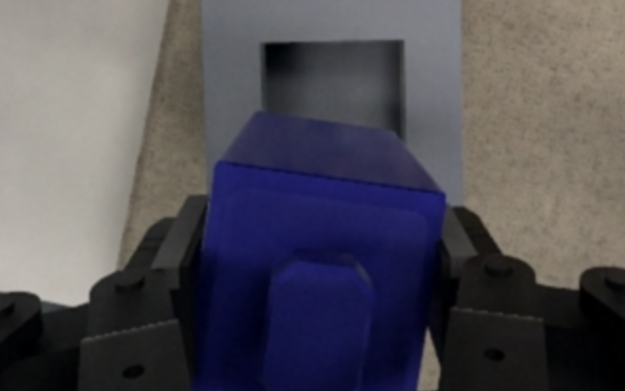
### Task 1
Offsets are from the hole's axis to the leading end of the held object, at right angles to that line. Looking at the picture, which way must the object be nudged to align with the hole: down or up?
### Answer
Up
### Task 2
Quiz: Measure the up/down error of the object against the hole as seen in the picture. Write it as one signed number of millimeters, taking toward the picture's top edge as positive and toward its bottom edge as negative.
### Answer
-21.1 mm
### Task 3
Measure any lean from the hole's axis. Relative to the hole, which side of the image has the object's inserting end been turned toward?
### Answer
Left
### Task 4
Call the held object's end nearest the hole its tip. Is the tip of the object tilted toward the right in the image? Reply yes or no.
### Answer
no
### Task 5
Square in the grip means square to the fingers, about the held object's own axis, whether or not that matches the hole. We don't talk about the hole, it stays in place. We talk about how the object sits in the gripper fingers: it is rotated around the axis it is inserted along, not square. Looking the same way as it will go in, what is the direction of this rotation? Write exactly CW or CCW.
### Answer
CW
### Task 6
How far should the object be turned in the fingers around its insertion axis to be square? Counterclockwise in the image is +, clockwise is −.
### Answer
10°
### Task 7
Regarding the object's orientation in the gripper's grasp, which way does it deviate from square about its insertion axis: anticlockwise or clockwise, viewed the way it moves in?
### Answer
Clockwise
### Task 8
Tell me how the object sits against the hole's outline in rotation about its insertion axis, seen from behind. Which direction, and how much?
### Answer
Clockwise, 10 degrees
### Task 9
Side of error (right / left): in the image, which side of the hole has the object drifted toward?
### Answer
Left
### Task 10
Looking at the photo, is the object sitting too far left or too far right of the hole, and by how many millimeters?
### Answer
Too far left, 6.1 mm
